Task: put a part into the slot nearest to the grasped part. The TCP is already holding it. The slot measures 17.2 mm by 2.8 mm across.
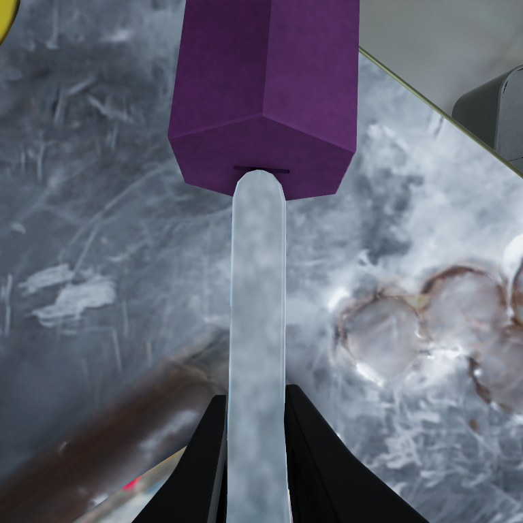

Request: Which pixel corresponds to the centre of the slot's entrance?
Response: x=261, y=169
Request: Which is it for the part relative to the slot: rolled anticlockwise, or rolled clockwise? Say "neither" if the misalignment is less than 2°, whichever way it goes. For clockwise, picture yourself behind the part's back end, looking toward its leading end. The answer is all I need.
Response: clockwise
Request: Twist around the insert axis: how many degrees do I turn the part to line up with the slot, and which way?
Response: 8°, counterclockwise
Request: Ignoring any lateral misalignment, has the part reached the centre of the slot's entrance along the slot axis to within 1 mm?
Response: yes
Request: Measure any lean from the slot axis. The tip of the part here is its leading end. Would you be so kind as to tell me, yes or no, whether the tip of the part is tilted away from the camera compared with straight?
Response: No
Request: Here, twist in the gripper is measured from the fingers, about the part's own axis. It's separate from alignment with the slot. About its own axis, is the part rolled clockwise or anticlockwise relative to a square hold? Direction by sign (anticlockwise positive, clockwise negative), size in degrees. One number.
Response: -6
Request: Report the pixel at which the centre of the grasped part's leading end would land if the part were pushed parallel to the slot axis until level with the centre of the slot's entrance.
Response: x=259, y=169
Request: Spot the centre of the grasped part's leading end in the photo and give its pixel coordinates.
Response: x=259, y=170
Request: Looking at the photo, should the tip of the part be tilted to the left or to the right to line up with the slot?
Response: To the right.
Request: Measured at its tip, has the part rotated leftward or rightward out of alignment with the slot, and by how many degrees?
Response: Leftward, 4°
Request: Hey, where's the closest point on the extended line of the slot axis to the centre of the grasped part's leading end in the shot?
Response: x=260, y=171
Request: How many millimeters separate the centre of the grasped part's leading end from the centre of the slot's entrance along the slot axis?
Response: 0.6 mm
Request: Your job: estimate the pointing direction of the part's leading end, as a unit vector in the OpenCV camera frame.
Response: [0.01, -0.98, 0.18]
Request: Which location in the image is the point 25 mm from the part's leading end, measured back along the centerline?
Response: x=258, y=253
